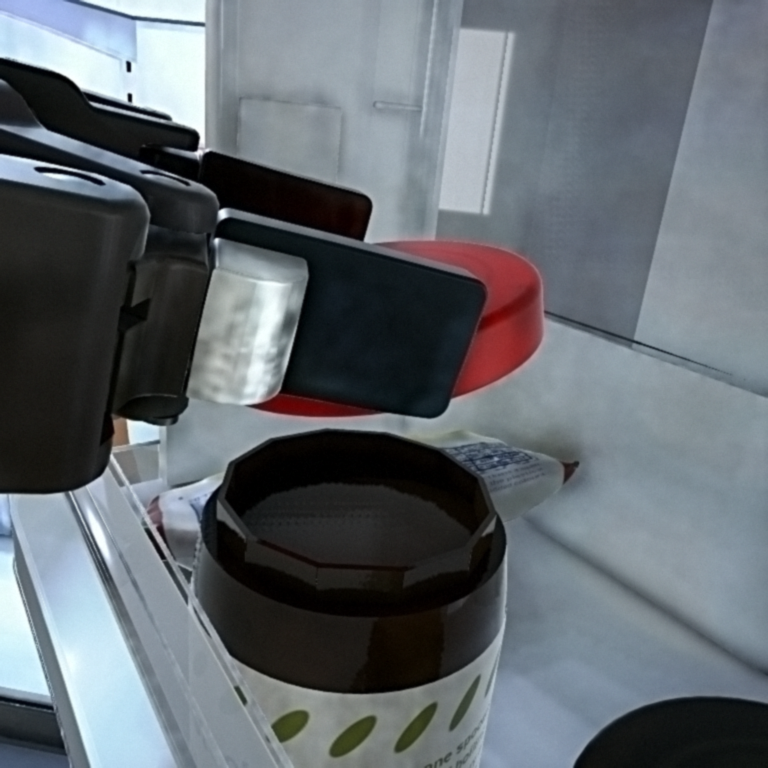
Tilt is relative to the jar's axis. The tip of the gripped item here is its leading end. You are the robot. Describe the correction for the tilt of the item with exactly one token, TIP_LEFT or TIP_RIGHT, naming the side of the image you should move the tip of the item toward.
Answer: TIP_LEFT
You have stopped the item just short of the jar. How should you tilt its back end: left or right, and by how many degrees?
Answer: Right, 12°
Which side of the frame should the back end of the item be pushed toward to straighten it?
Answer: Right
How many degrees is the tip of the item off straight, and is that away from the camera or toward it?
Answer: 4°, away from the camera
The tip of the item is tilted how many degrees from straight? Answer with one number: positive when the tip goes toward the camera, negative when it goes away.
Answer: -4°
